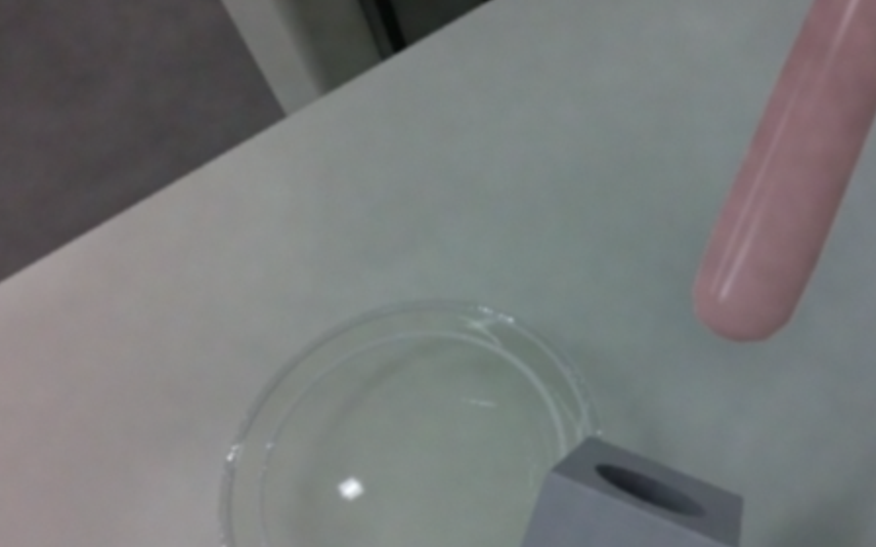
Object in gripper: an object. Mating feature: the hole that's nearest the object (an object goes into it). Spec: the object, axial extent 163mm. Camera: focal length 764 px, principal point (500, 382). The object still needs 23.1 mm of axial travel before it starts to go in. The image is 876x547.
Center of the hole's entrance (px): (649, 489)
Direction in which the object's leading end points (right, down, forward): [-0.38, 0.93, 0.02]
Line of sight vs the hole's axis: 73 degrees
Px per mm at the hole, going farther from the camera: 2.0
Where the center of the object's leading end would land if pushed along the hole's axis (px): (668, 485)
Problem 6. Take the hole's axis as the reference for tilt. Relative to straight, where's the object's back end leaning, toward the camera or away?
It's leaning away from the camera.
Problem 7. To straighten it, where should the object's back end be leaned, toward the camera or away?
It should be leaned toward the camera.
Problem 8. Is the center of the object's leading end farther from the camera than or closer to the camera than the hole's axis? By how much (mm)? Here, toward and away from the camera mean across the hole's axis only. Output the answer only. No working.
5.5 mm farther
